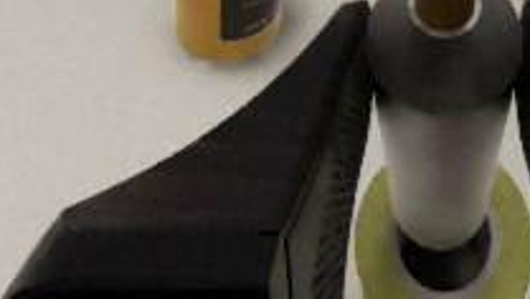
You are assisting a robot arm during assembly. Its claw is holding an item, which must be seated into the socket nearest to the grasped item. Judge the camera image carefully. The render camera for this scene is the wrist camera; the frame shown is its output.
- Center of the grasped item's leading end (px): [439, 194]
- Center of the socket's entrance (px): [443, 233]
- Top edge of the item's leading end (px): [438, 144]
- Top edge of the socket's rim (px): [442, 181]
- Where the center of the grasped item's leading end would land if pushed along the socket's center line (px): [438, 208]
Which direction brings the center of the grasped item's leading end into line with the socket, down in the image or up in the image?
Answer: Down
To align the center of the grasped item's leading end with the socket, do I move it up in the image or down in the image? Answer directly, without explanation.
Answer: Down
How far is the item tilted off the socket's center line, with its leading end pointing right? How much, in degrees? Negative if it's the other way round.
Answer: +1
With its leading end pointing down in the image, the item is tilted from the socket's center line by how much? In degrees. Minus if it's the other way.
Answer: 0
